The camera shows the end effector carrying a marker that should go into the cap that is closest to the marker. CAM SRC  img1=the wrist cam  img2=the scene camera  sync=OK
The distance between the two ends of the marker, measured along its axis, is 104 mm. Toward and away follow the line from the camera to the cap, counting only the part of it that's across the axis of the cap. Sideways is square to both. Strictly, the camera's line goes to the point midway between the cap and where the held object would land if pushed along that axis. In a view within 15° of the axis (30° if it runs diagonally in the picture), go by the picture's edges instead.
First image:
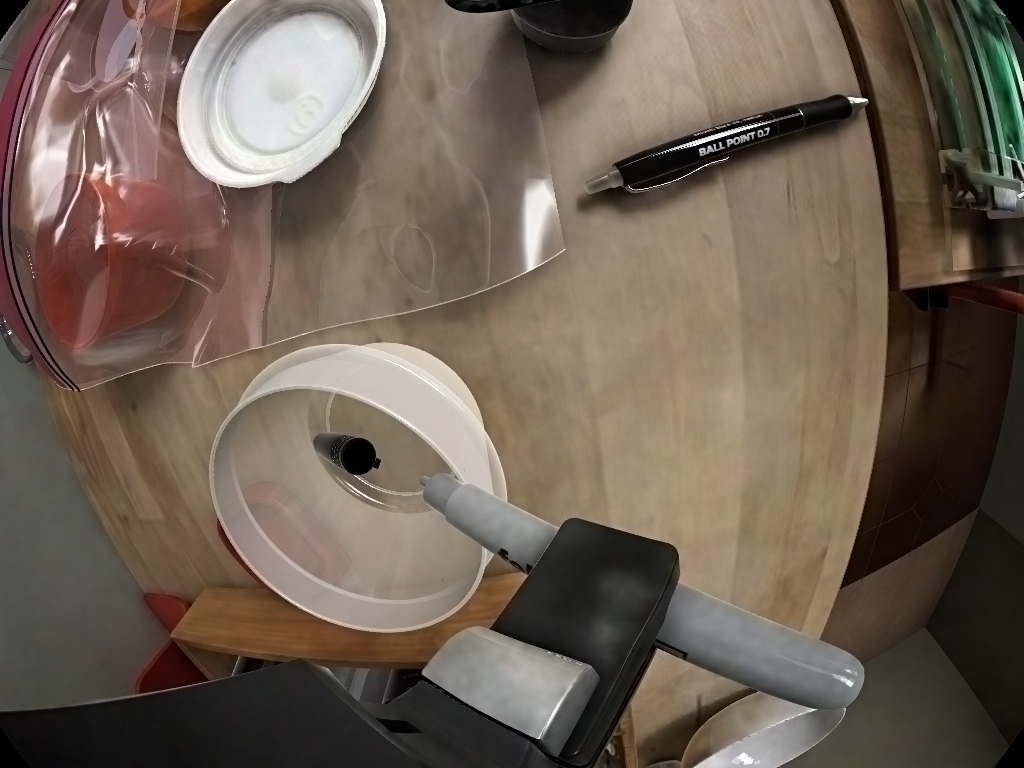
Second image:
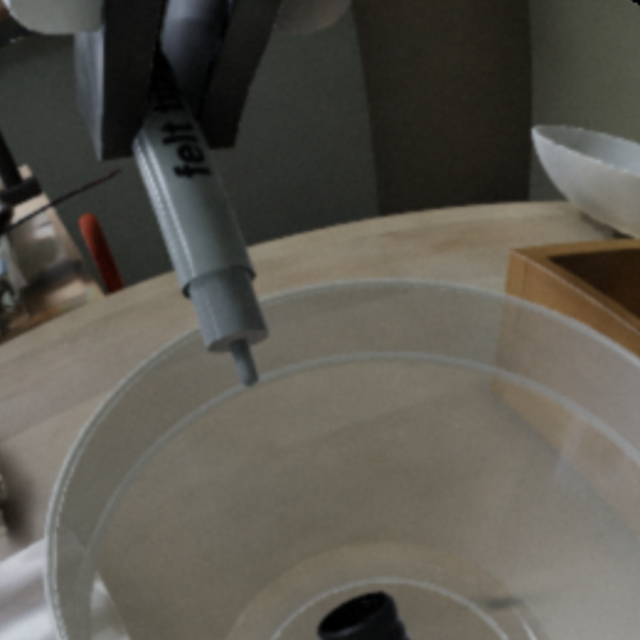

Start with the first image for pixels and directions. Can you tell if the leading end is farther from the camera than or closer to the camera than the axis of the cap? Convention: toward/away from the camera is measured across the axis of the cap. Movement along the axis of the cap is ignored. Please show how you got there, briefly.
The first image: leading end at (421, 479), cap at (359, 456)
The second image: leading end at (252, 386), cap at (353, 611)
Let g be the gap along the axis, d the offset away from the first image's camera, and s the offset downward in the first image
s ≈ 0.2 mm
In the first image it looks 17.1 mm out along the axis: 0.35 g + 0.94 d = 17.1
In the second image it looks 34.6 mm out along the axis: 0.95 g + 0.27 d - 0.17 s = 34.6
Solving: g = 35.0 mm, d = 5.2 mm
Answer: farther
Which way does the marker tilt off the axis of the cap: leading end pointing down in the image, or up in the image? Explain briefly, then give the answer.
Leading end at (421, 479)
50 mm back along its center line: (580, 571)
If it were straight, that would be at (565, 523)
The difference has a component of 45.5 px down in the image
At about 5.61 px/mm, that's 45.5 / 5.61 = 8.1 mm
Its rear end leans asin(8.1 / 50) = 9° that way, so its leading end points up in the image
Answer: up
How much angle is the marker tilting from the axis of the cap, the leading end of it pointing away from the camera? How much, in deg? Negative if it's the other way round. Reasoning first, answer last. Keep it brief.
Leading end at (421, 479)
50 mm back along its center line: (580, 571)
If it were straight, that would be at (565, 523)
The difference has a component of 36.8 px farther from the camera
At about 3.56 px/mm, that's 36.8 / 3.56 = 10.3 mm
Its rear end leans asin(10.3 / 50) = 12° that way, so its leading end points closer to the camera
Answer: -12
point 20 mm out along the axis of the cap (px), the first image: (382, 465)
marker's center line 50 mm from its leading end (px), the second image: (162, 128)
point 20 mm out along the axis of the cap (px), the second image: (288, 488)
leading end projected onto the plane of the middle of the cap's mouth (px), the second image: (365, 595)
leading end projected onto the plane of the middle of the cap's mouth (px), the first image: (372, 462)
